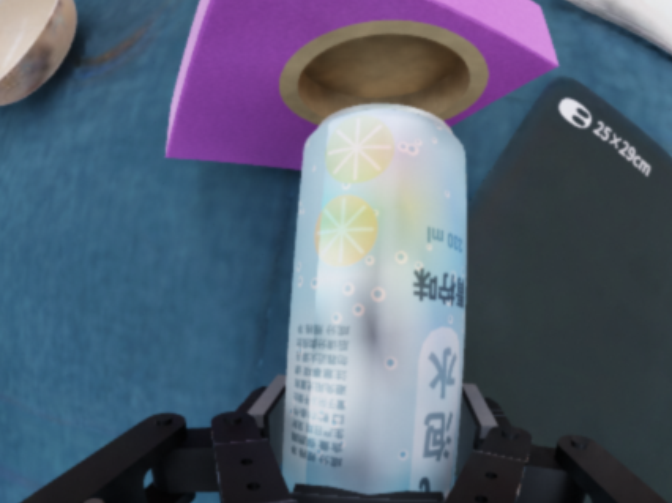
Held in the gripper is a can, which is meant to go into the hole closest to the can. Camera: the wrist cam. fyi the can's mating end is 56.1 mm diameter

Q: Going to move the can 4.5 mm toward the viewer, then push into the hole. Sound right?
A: No. Swing the can's tail end 6 deg to the right, pivoting on its leading end. Then make that move, and slide it straight in.
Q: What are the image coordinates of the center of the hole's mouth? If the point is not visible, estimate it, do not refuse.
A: [384, 87]
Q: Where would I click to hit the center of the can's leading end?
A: [385, 138]
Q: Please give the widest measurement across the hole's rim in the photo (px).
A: 173 px
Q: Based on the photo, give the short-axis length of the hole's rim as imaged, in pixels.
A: 91 px
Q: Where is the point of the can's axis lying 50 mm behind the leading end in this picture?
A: [378, 277]
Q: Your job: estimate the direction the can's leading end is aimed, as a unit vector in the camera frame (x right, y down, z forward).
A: [0.06, -1.00, 0.06]
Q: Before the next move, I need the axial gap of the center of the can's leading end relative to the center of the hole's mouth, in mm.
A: 19.0 mm
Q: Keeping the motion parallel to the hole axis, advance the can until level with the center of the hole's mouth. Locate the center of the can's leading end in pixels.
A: [381, 94]
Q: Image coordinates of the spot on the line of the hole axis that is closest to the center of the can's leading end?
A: [387, 132]
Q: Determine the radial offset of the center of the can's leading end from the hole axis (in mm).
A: 4.6 mm
